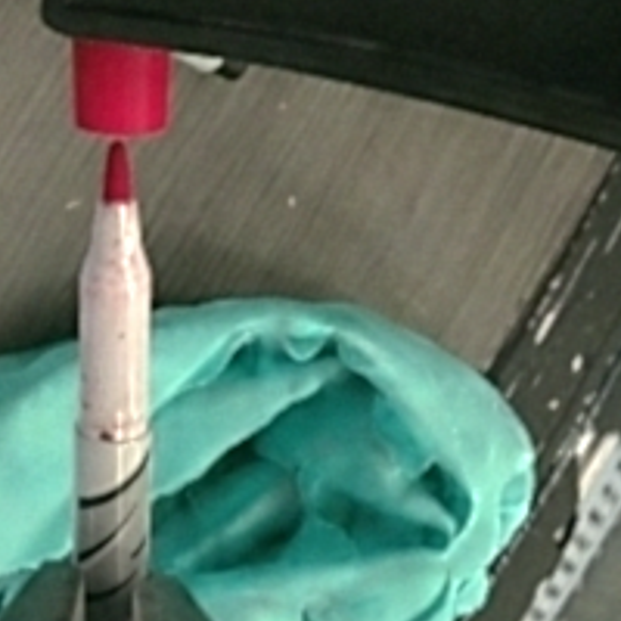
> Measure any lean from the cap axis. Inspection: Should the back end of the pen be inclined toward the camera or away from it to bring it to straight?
The back end should be inclined 4° away from the camera.
